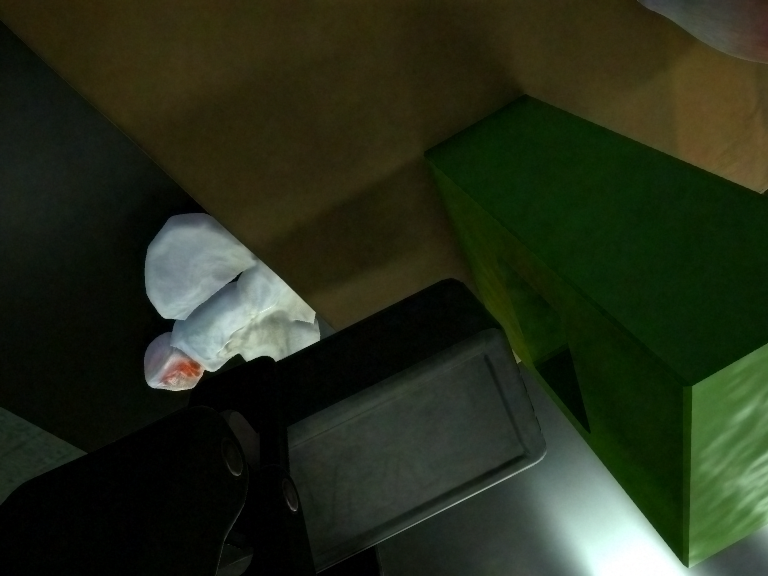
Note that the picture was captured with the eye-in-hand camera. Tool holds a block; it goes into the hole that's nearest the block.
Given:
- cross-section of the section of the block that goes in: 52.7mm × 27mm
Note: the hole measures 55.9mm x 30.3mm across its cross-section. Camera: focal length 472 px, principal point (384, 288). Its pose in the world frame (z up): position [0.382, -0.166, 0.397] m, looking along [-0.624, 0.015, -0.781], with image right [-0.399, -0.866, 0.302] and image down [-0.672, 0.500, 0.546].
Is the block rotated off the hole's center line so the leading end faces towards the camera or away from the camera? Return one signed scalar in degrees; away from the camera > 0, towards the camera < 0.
+2

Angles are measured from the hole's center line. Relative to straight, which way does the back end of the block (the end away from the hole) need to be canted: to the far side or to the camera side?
Far side

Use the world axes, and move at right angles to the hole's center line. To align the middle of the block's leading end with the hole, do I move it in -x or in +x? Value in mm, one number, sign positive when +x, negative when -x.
-4.5

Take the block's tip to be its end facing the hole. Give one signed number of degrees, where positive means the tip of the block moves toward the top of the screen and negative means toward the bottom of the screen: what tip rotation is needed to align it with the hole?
3

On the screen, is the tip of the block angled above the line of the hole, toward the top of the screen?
No
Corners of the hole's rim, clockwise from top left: (492, 247), (561, 316), (592, 439), (534, 367)
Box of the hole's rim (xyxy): [492, 247, 592, 439]

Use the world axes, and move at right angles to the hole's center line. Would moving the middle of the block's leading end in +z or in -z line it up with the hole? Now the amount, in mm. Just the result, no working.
2.4 mm -z

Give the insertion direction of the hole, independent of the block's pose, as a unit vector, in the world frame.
[0.00, -1.00, 0.00]
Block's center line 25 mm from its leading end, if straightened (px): (426, 412)

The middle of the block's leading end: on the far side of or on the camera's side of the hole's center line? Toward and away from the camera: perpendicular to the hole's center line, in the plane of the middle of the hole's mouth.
Camera's side

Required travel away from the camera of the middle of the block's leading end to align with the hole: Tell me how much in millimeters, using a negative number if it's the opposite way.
+5.1
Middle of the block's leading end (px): (508, 365)
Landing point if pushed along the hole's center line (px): (546, 343)
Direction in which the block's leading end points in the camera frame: [0.89, -0.45, 0.01]

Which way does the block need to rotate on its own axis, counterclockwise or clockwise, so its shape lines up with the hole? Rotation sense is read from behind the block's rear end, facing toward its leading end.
Clockwise

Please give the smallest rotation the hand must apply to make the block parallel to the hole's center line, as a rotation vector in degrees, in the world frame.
[1, 0, 4]
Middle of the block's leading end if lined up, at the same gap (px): (507, 368)
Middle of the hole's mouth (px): (544, 347)
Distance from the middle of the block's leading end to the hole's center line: 5.1 mm
